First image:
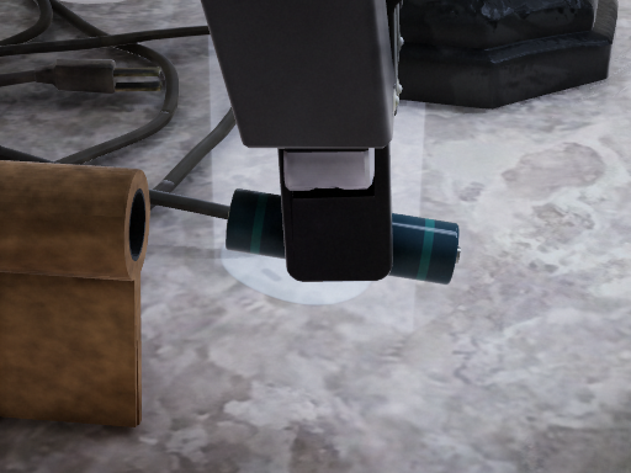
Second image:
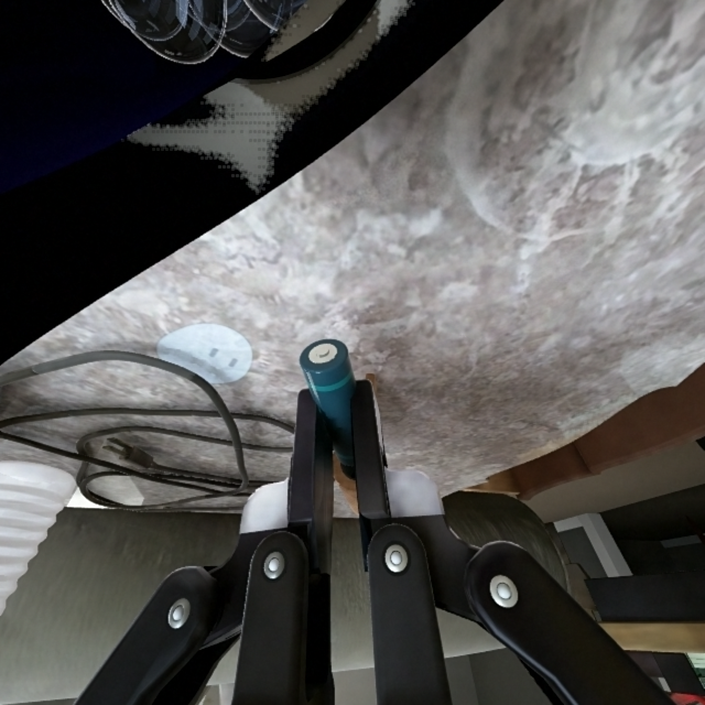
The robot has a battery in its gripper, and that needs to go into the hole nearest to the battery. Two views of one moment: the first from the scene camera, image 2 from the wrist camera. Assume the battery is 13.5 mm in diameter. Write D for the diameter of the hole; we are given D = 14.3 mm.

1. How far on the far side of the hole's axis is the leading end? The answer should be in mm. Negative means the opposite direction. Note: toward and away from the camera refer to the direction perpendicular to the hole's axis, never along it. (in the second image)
-3.4
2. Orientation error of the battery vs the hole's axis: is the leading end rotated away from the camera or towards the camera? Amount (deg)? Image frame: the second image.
7.2° towards
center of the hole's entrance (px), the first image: [137, 224]
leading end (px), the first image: [228, 218]
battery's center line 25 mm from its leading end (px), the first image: [342, 236]
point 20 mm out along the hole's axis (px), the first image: [227, 230]
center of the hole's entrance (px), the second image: [358, 461]
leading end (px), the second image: [353, 450]
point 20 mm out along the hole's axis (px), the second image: [352, 442]
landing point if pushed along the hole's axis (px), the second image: [360, 469]
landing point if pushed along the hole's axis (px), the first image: [136, 212]
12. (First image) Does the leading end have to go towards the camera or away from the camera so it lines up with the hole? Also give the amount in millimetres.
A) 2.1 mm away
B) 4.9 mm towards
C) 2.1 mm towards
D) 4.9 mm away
A
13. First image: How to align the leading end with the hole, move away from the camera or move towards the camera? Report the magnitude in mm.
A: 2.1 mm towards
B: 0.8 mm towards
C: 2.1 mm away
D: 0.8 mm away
C
